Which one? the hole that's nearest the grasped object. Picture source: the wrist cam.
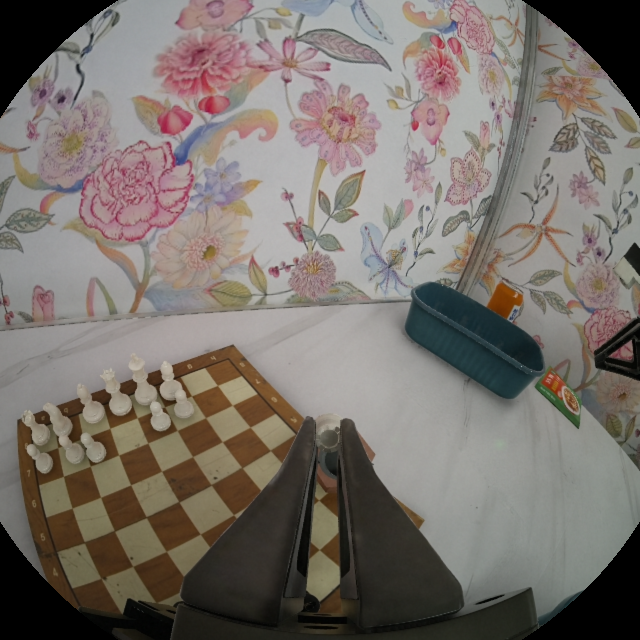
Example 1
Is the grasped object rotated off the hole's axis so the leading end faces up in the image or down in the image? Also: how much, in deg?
17° up
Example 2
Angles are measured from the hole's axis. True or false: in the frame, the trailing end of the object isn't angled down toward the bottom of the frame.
False
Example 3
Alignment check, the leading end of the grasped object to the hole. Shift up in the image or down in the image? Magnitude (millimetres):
9.4 mm down
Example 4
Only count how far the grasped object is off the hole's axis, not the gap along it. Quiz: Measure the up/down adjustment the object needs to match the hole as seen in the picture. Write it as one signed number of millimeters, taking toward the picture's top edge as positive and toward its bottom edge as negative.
-9.4 mm
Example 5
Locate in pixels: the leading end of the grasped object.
(329, 431)
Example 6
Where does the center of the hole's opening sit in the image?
(341, 458)
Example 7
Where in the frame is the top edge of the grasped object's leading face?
(329, 413)
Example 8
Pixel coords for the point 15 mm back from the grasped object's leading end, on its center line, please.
(329, 435)
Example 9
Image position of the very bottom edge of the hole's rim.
(341, 476)
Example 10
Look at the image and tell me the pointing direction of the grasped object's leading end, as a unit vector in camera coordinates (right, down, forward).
[0.03, 0.32, 0.95]
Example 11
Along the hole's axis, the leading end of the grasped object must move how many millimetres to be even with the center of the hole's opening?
Can't tell exactly from nearly end-on: roughly 33 to 50 mm. A side view would help.
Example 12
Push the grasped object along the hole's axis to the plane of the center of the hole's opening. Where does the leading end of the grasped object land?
(336, 443)
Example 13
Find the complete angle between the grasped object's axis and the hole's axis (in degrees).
18
